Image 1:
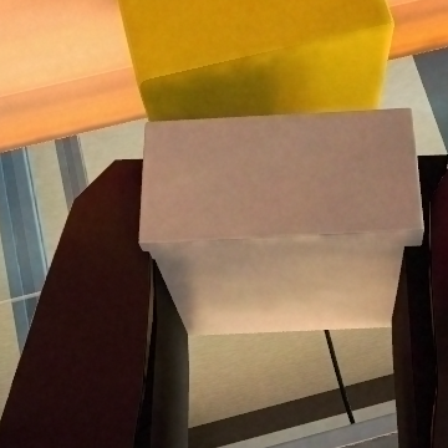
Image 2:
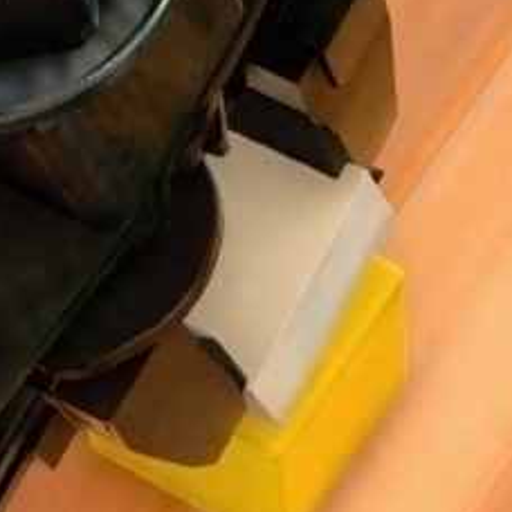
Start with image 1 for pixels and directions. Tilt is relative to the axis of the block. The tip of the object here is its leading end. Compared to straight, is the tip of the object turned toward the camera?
No
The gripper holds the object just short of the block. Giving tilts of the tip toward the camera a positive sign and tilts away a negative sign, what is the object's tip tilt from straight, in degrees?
-7.0°
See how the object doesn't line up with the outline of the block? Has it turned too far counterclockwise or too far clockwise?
counterclockwise
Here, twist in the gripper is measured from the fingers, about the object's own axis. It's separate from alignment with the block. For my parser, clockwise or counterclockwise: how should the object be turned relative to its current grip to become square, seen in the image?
clockwise
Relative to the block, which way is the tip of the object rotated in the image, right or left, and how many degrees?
Right, 12.8 degrees
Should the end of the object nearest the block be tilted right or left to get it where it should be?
left
